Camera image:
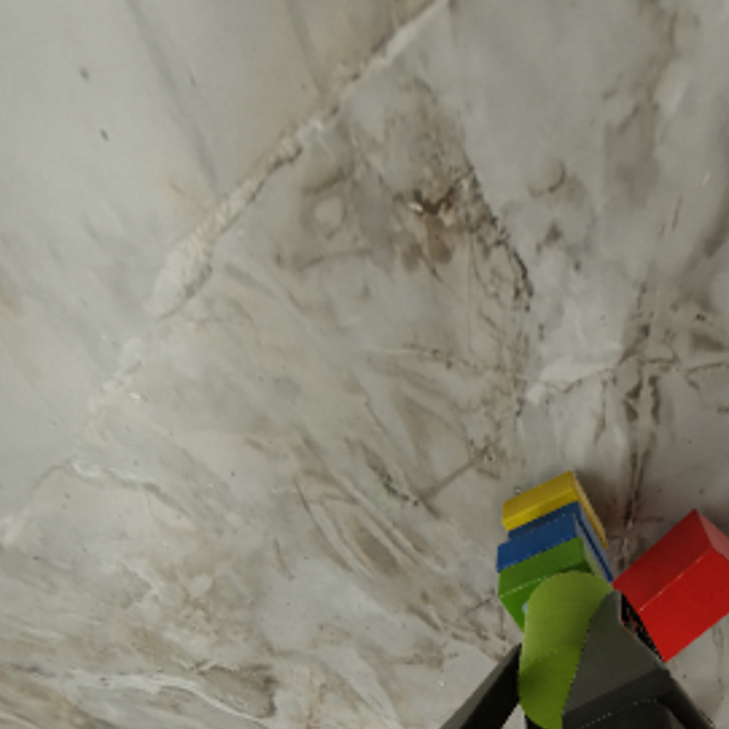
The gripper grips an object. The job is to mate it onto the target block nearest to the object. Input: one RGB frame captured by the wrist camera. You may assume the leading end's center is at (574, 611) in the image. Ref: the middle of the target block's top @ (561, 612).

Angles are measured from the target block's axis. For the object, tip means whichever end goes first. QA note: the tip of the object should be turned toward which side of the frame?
Left
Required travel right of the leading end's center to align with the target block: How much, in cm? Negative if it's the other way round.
-0.41
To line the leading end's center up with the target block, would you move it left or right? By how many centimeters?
left, 0.41 cm
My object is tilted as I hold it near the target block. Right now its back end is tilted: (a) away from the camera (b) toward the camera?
b
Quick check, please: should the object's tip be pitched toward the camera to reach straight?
Yes
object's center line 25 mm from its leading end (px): (574, 663)
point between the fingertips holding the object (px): (573, 633)
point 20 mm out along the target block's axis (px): (564, 657)
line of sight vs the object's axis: 33°
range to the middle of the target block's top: 19.0 cm
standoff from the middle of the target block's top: 0.30 cm
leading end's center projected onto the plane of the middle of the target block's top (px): (574, 605)
